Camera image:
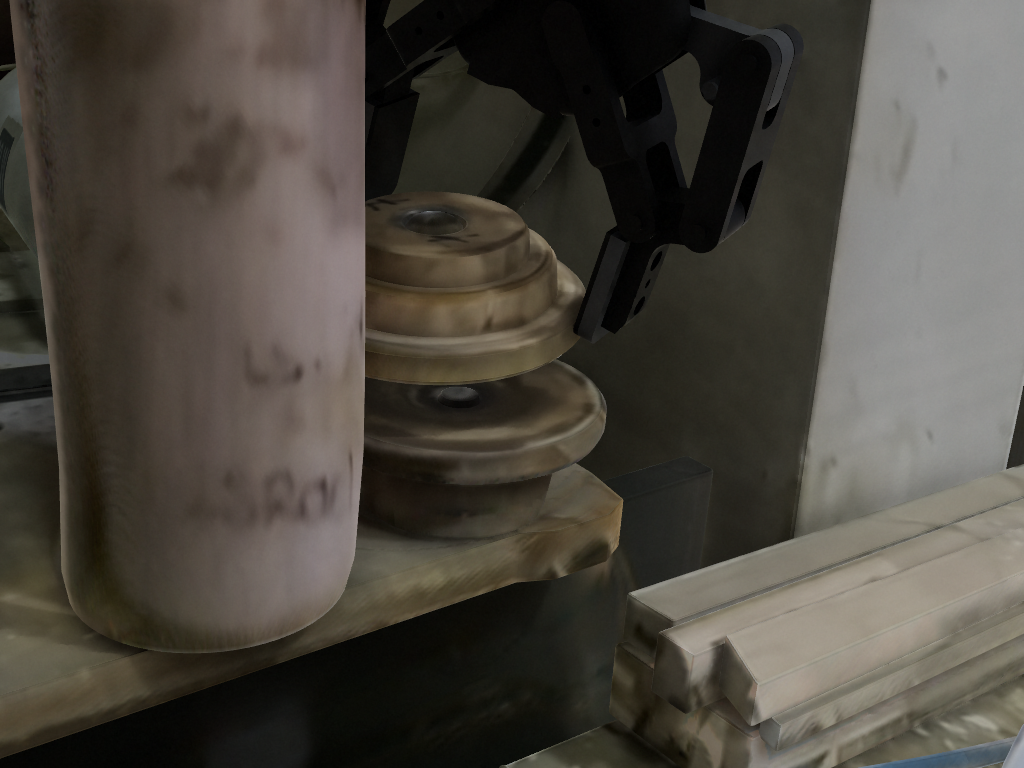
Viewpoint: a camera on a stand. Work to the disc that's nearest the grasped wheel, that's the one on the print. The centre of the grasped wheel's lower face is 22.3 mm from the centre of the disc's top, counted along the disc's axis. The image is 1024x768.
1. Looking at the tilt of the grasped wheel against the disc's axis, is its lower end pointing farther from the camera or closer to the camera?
farther

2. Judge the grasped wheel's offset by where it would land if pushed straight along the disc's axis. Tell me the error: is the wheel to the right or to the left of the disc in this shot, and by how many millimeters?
To the left, 9 millimeters

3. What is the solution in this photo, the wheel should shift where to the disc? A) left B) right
B

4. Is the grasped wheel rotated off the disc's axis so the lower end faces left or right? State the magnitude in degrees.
right, 1°

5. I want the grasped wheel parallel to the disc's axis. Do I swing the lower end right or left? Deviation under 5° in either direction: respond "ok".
ok

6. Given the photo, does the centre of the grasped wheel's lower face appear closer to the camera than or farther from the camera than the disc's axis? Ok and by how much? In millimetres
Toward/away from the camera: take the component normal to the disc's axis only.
farther, 7 mm

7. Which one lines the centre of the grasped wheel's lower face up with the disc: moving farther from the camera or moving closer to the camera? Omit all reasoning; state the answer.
closer
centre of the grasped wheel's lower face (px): [434, 316]
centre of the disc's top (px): [459, 390]
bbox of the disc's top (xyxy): [312, 340, 605, 452]
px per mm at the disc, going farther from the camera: 1.2
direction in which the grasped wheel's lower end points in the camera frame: [-0.04, 0.88, 0.47]
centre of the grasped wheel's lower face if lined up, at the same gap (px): [463, 324]
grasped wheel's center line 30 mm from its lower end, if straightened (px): [438, 225]
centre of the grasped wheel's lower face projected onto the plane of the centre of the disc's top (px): [431, 381]
